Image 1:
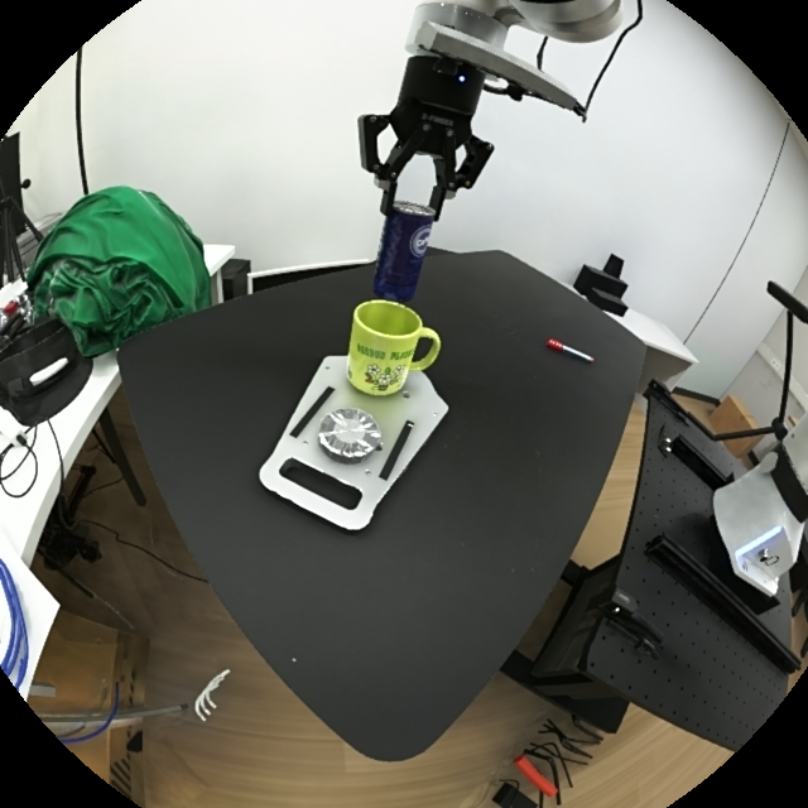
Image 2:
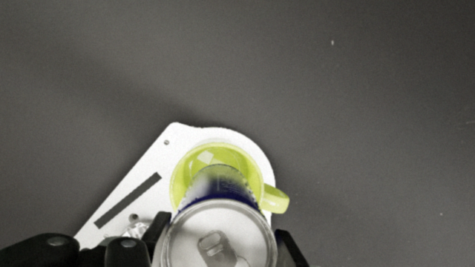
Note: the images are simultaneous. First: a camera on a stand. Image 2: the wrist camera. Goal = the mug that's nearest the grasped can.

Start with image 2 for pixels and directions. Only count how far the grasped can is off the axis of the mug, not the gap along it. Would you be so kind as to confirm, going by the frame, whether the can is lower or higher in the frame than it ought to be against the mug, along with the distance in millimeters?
Higher, 3.8 mm
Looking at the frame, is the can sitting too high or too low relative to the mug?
Too high
